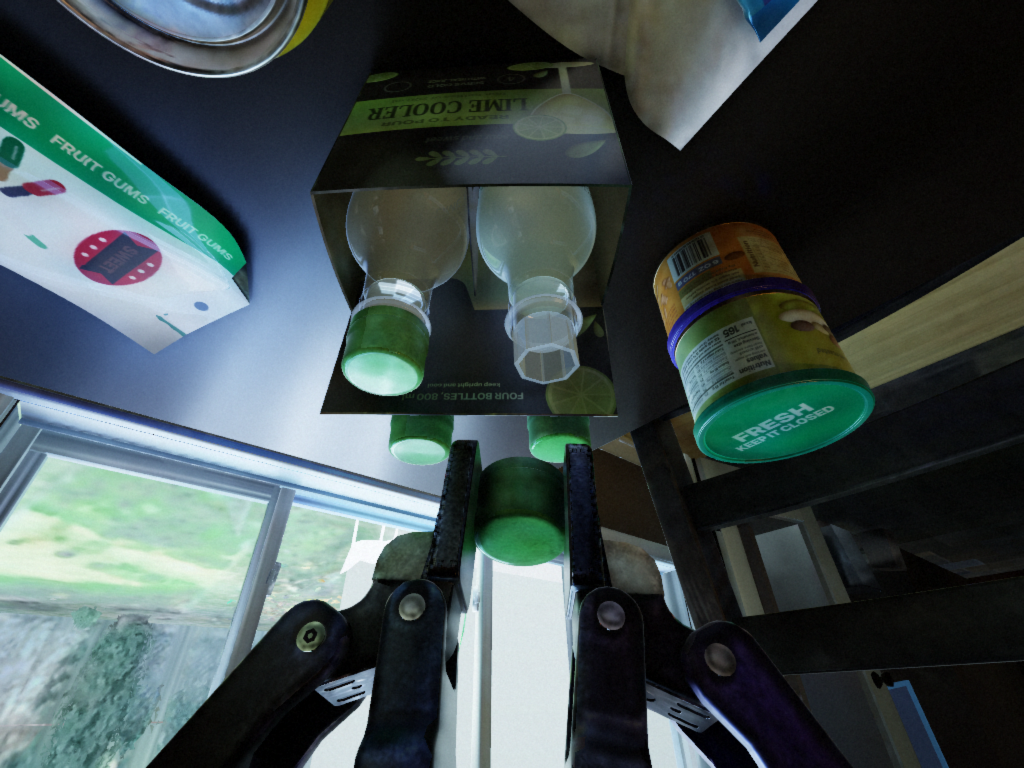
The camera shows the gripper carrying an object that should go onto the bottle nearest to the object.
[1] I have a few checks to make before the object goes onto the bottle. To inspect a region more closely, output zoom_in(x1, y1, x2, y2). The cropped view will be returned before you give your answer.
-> zoom_in(310, 320, 680, 690)
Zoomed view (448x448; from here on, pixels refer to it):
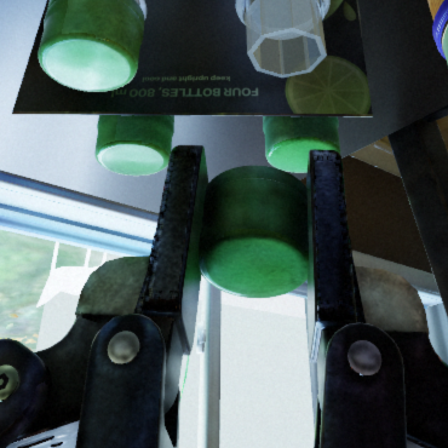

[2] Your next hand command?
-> Tilt the object's rear end 3° to the right and 17° away from the viewer, pivoting on its leading end. Move the object 9.5 mm to the right and 9.5 mm toward the viewer. Then guide it straight on.

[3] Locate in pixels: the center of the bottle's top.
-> (287, 54)

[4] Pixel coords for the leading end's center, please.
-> (257, 203)

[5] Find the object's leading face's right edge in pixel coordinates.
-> (312, 202)

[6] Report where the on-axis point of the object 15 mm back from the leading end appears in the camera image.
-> (254, 257)

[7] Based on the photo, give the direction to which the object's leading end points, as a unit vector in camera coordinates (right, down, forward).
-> [0.06, -0.60, 0.80]

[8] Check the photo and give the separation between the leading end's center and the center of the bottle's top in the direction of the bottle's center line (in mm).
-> 36.7 mm

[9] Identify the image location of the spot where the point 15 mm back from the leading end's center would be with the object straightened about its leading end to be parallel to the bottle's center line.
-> (259, 267)

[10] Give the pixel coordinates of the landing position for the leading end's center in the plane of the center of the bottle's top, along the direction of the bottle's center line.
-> (252, 77)
